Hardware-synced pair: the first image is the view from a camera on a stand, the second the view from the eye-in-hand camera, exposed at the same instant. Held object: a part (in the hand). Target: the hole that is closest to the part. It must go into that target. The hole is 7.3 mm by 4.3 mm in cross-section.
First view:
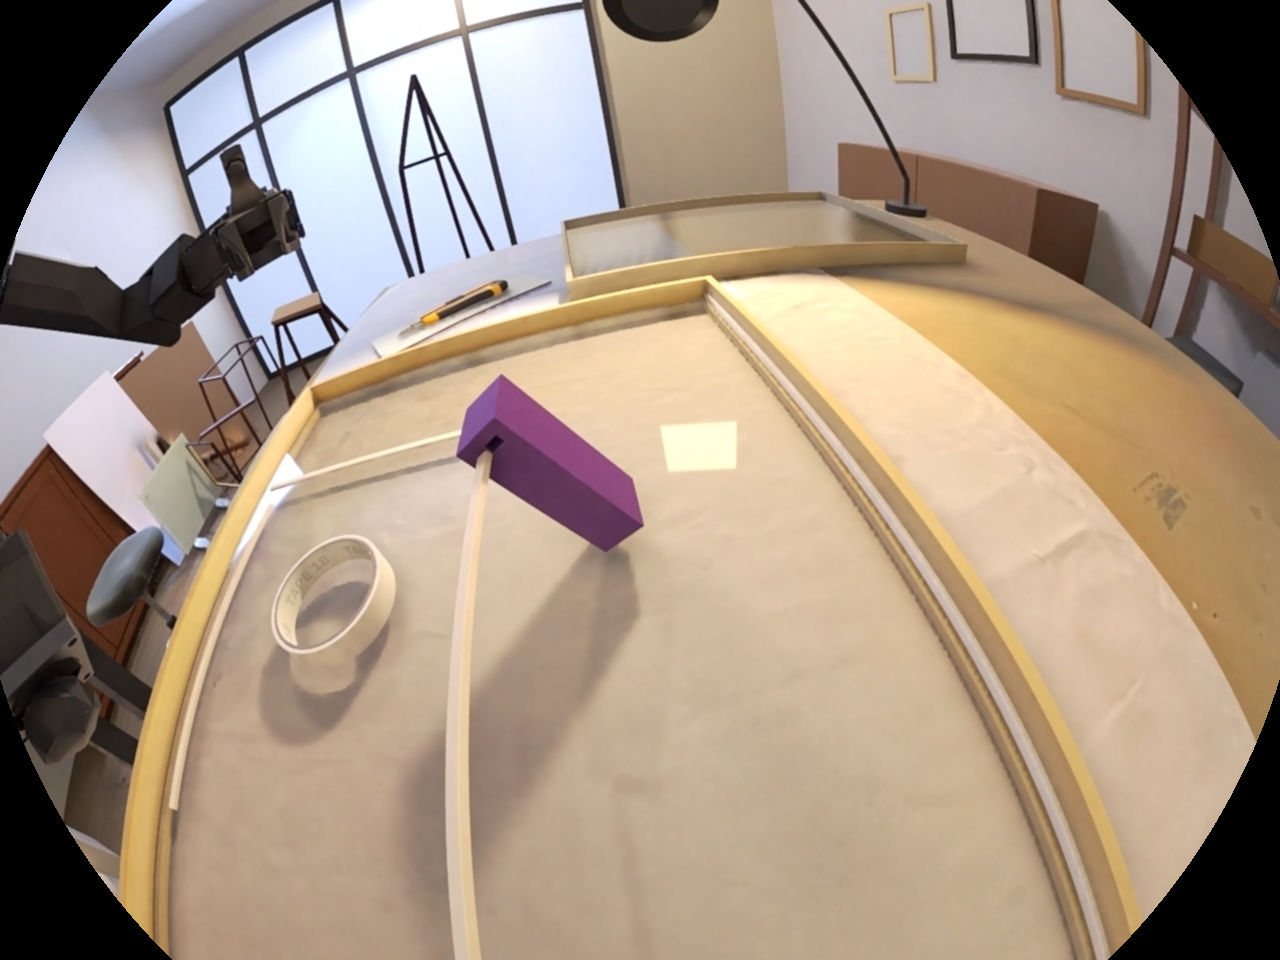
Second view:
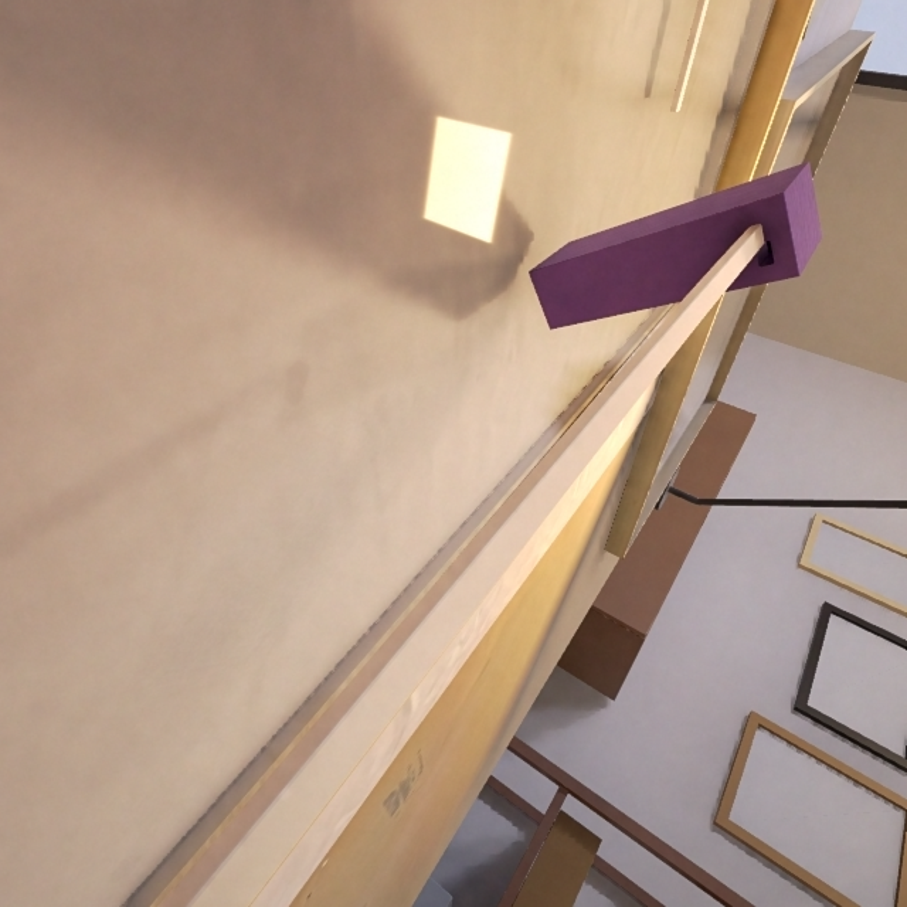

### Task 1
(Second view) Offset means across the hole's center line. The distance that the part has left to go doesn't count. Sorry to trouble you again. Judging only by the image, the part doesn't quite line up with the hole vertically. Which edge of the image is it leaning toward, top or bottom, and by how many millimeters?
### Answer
Top, 5.3 mm
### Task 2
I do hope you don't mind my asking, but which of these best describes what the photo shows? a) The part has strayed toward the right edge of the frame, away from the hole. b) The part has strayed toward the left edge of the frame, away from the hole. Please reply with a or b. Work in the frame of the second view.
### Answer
b
